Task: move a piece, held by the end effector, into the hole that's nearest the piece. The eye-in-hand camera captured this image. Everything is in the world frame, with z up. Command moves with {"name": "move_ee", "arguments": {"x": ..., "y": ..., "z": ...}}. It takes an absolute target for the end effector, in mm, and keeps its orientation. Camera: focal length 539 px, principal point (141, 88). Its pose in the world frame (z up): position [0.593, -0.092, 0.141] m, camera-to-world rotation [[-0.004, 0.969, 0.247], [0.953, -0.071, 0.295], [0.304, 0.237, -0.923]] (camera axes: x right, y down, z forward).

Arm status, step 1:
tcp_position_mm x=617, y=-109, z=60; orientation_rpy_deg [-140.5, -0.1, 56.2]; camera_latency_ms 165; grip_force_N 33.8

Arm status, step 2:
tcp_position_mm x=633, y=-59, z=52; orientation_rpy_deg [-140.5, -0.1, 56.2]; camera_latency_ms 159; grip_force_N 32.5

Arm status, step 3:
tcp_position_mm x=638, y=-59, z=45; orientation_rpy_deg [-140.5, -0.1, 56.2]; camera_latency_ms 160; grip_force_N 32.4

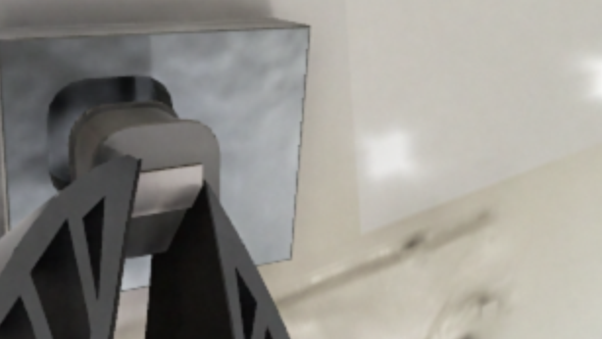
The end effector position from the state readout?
x=638, y=-59, z=45
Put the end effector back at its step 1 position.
{"name": "move_ee", "arguments": {"x": 617, "y": -109, "z": 60}}
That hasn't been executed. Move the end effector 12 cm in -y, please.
{"name": "move_ee", "arguments": {"x": 638, "y": -179, "z": 45}}
